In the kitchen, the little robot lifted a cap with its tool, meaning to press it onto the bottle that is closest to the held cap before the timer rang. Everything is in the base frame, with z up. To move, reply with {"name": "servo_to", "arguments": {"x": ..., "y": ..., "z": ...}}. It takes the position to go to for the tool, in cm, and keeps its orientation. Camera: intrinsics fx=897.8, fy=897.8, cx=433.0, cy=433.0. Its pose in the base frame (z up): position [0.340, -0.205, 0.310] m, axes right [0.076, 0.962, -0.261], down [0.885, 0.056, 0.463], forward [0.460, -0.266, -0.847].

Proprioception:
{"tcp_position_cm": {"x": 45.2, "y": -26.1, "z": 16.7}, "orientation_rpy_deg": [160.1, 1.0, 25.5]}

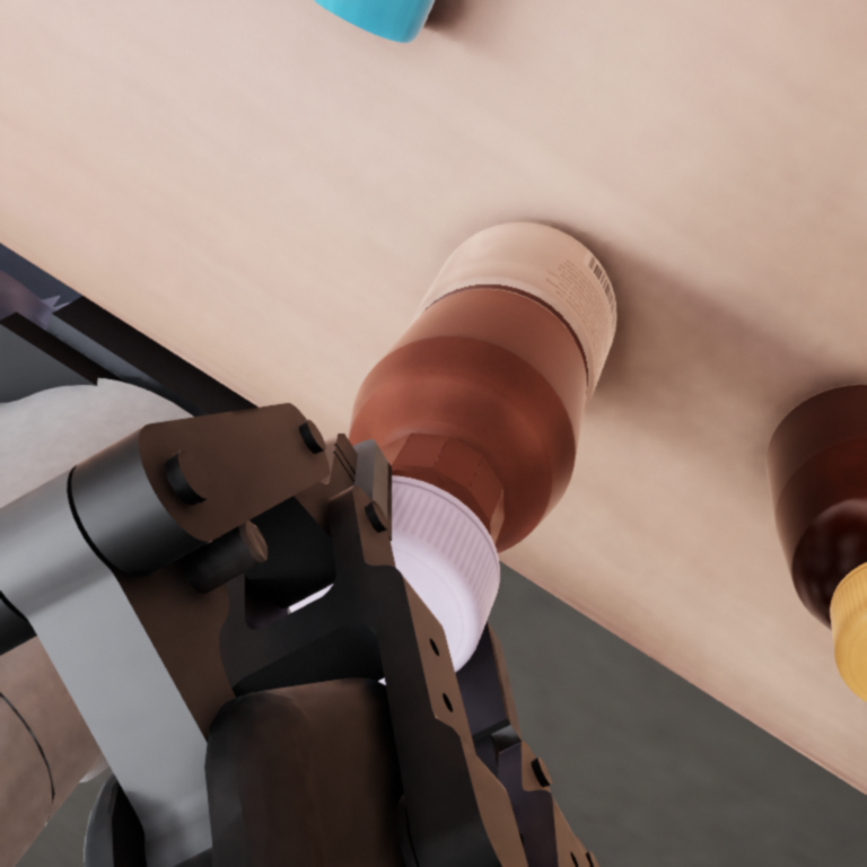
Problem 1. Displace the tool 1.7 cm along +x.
{"name": "servo_to", "arguments": {"x": 46.9, "y": -26.1, "z": 16.7}}
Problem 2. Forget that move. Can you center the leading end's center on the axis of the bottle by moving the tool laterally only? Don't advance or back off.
{"name": "servo_to", "arguments": {"x": 45.7, "y": -26.4, "z": 16.7}}
